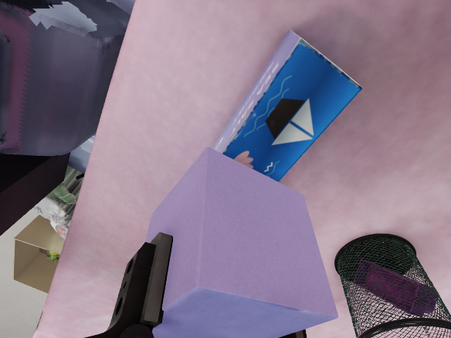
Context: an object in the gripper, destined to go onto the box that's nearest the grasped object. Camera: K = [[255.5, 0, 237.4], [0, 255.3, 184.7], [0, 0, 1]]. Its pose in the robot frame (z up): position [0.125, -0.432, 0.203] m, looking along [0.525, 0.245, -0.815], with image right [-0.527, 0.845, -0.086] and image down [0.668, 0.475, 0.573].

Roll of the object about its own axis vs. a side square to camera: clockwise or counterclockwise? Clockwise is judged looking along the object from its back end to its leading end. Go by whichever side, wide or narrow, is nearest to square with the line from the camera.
clockwise
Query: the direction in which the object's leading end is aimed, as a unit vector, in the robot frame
[-0.11, -0.21, -0.97]
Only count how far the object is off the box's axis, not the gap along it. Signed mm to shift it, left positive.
-1.6 mm
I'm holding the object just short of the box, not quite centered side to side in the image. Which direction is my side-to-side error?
Leftward.
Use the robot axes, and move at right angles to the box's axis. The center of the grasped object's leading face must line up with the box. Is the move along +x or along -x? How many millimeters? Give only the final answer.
+x, 9.0 mm
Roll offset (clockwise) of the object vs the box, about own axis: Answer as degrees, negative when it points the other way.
5
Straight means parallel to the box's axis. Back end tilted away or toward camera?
away
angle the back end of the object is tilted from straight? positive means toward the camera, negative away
-11°
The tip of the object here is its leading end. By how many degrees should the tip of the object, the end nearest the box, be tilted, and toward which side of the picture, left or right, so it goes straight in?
9° to the right
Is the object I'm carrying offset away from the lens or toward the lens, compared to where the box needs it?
It's offset toward the lens.
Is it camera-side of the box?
Yes.
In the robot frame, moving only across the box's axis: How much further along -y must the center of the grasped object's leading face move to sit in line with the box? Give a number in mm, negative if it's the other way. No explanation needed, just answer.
-5.5
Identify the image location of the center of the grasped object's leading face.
(226, 204)
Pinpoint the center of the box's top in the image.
(230, 194)
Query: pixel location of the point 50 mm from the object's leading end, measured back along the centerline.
(226, 282)
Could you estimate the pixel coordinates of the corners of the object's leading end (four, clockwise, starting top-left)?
(209, 142), (304, 195), (236, 243), (151, 213)
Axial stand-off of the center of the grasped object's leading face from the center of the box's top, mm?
24.4 mm
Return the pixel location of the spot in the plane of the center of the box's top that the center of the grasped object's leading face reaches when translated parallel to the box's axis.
(230, 182)
